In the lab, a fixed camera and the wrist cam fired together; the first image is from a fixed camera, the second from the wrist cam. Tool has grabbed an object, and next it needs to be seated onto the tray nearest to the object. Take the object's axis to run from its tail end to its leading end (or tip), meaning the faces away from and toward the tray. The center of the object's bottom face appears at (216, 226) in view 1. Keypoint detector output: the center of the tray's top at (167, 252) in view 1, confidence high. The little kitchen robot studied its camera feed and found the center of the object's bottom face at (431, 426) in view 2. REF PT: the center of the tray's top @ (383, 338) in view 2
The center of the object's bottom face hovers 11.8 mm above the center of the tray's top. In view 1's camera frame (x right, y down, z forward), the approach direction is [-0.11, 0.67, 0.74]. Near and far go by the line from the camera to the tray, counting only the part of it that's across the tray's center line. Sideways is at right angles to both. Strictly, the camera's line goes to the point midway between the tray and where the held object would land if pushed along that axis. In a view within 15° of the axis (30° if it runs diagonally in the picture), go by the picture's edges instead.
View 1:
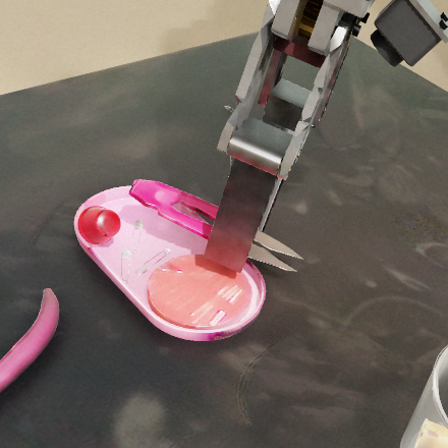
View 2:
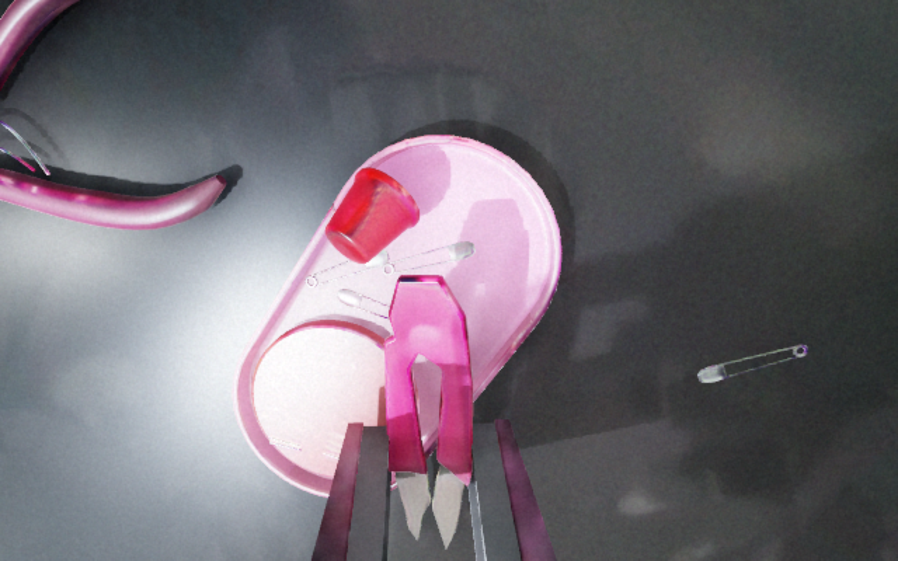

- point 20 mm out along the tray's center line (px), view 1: (168, 221)
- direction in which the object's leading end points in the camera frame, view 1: [-0.30, 0.56, 0.77]
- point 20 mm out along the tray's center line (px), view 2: (364, 367)
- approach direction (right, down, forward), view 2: [0.13, -0.27, 0.95]
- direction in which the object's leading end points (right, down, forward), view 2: [0.18, -0.47, 0.87]
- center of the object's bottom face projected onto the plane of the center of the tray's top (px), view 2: (437, 405)
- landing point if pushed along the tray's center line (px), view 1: (214, 244)
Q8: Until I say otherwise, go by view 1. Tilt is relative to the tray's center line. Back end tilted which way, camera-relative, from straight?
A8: Toward the camera.
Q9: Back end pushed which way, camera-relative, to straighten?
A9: Away from the camera.
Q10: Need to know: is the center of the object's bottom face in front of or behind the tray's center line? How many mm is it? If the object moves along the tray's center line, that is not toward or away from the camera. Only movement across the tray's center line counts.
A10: 9.0 mm behind
